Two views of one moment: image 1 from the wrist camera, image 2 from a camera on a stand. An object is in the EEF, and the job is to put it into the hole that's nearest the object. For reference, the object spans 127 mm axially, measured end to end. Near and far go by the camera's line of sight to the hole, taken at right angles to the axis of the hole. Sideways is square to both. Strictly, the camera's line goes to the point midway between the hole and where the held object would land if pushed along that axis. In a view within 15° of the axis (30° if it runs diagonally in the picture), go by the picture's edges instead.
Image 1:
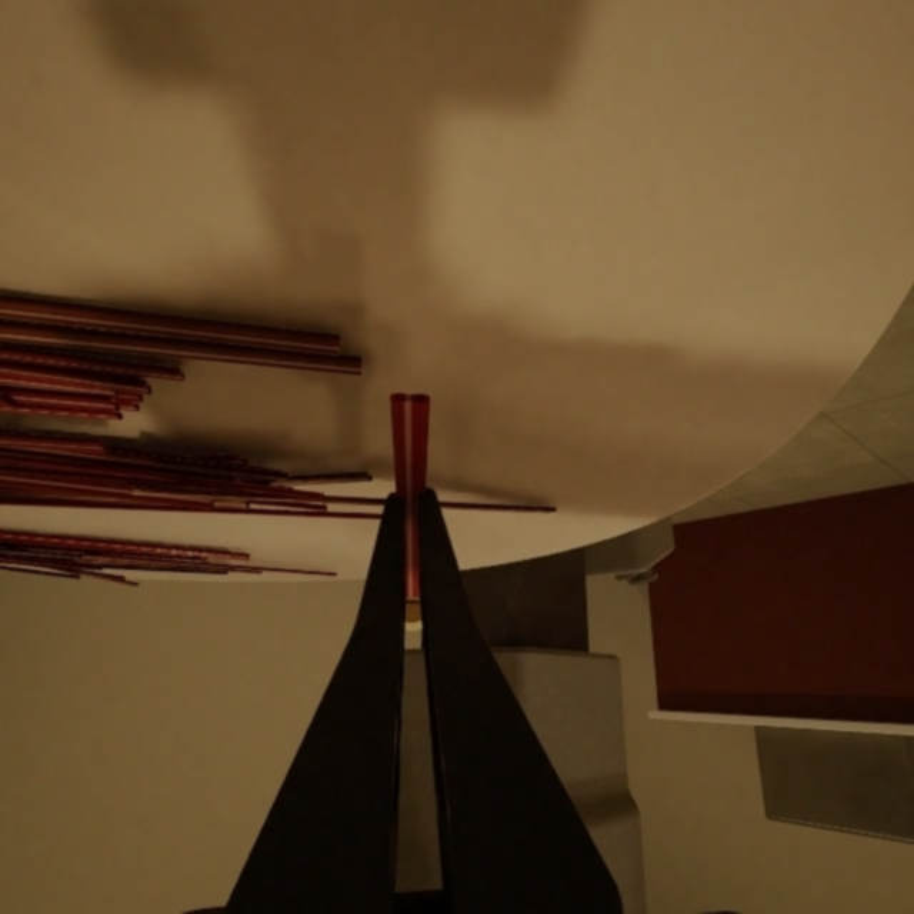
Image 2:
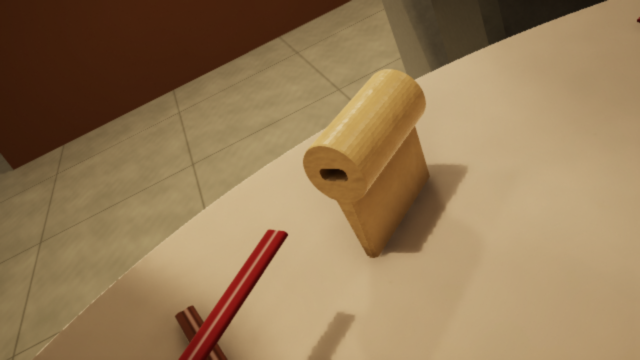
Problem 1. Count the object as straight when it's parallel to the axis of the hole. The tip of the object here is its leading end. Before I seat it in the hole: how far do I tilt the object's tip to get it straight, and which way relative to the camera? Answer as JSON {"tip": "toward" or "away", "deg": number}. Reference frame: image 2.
{"tip": "away", "deg": 4}
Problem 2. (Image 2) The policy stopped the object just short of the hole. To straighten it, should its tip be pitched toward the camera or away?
Its tip should be pitched away from the camera.
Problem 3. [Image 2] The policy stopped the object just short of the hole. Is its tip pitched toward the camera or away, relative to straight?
Its tip is pitched toward the camera.
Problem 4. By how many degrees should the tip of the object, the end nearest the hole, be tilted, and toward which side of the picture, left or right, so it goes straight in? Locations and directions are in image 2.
5° to the right
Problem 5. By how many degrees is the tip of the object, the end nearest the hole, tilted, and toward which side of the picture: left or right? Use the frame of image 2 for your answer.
5° to the left
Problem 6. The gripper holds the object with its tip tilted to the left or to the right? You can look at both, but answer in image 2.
The tip is tilted to the left.
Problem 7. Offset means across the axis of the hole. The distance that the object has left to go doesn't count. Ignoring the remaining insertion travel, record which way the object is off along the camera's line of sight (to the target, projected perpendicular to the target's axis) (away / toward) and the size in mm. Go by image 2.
Toward, 1 mm
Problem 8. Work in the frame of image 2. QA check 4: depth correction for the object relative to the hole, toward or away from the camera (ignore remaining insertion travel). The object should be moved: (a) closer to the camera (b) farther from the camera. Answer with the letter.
b
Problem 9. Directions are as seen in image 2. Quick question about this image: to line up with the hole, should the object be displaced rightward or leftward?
It should be displaced rightward.
